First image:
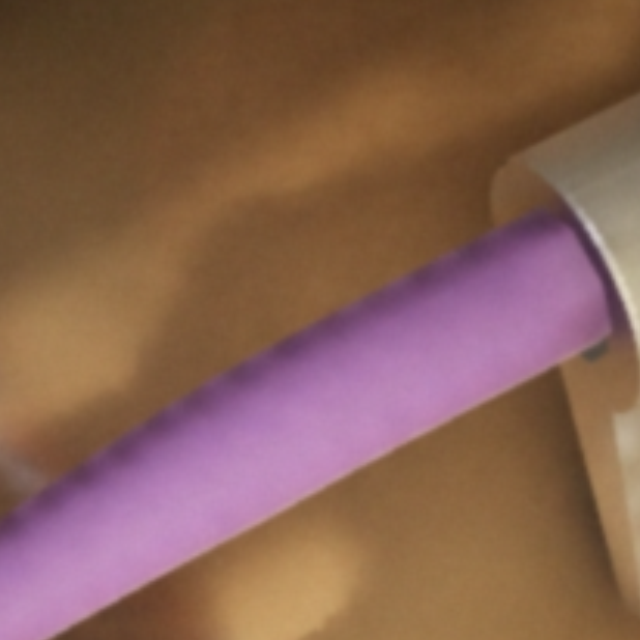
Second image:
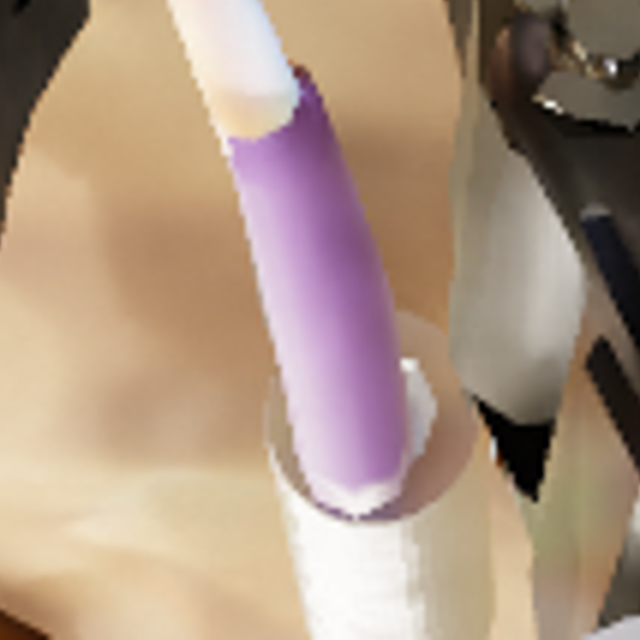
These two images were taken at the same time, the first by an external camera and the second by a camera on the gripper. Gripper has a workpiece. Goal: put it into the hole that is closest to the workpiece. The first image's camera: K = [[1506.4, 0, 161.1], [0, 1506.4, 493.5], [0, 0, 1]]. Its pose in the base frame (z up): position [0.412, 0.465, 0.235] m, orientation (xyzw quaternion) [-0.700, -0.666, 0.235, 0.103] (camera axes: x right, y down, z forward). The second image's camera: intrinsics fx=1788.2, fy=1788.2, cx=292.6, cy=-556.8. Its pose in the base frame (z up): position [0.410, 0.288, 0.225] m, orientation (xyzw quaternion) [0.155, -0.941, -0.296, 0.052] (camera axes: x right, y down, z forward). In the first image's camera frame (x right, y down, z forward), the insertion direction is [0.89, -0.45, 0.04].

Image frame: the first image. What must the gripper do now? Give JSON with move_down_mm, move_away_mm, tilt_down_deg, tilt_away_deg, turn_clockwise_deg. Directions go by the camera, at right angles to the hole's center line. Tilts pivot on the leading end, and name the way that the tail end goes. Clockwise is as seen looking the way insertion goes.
{"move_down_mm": 0.8, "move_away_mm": 5.4, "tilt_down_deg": -1, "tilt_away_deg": 0, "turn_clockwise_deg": 0}
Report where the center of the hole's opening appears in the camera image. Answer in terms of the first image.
(562, 289)
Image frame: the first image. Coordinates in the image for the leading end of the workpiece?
(570, 275)
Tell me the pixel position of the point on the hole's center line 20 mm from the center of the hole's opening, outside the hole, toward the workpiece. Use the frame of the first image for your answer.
(359, 391)
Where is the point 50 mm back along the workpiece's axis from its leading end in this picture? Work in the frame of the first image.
(40, 548)
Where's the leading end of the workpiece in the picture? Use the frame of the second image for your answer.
(355, 453)
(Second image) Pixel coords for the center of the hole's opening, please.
(372, 409)
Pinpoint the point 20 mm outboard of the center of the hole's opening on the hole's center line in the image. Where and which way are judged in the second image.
(358, 314)
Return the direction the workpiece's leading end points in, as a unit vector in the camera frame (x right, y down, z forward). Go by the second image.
[0.10, 0.82, 0.56]
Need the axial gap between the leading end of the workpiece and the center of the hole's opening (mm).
0.7 mm
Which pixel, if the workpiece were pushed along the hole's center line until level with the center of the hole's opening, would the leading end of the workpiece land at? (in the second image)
(356, 456)
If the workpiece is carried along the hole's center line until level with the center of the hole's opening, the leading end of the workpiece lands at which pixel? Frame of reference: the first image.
(577, 271)
